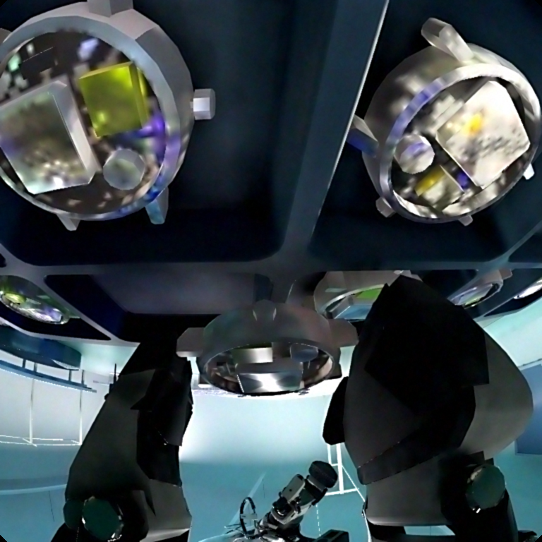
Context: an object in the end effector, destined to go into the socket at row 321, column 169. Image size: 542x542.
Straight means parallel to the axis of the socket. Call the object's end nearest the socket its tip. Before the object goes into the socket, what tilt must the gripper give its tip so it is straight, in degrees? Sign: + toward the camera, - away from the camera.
+16.9°

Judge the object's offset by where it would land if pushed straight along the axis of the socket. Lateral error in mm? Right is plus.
29.2 mm

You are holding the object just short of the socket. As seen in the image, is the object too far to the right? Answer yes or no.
Yes

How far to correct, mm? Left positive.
29.2 mm

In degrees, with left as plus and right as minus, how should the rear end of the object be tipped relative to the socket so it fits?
-3.6°

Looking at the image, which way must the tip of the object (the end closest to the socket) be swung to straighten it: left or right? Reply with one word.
left

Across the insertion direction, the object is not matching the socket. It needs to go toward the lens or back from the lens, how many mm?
Back from the lens, 13.2 mm.

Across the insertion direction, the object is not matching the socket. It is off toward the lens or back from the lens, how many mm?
Toward the lens, 13.2 mm.

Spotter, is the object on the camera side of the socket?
Yes
